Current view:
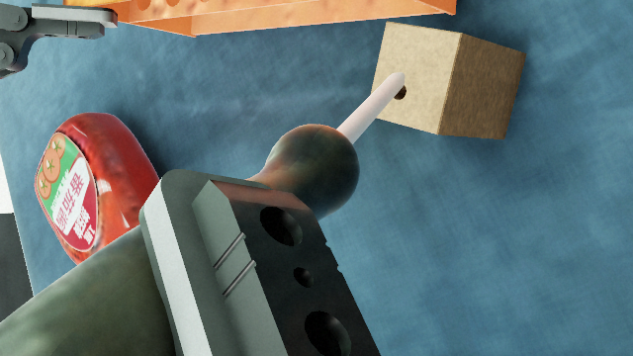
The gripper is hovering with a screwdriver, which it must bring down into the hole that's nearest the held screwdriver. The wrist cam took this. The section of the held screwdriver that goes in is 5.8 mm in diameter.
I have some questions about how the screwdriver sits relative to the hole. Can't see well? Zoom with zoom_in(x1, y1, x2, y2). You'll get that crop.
zoom_in(290, 0, 470, 180)
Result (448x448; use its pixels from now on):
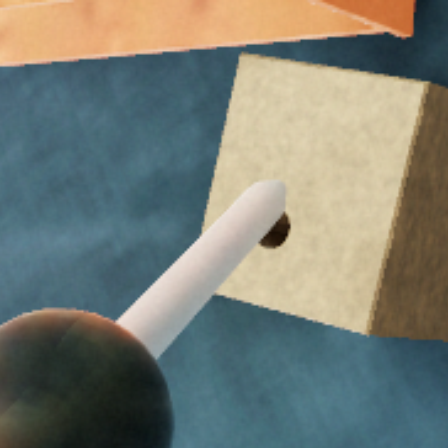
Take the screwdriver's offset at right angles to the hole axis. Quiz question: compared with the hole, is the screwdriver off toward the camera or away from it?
Toward it
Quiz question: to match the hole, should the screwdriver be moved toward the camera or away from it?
Away from it
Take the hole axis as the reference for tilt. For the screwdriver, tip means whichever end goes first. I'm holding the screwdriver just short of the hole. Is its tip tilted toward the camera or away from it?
Away from the camera.
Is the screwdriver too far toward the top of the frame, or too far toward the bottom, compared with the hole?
Too far toward the top
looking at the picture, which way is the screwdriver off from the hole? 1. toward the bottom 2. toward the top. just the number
2
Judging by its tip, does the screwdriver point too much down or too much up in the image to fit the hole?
up
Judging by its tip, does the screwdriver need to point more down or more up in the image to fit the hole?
down
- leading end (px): (277, 188)
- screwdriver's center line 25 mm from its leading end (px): (230, 239)
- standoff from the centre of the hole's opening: 13.3 mm
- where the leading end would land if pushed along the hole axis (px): (328, 198)
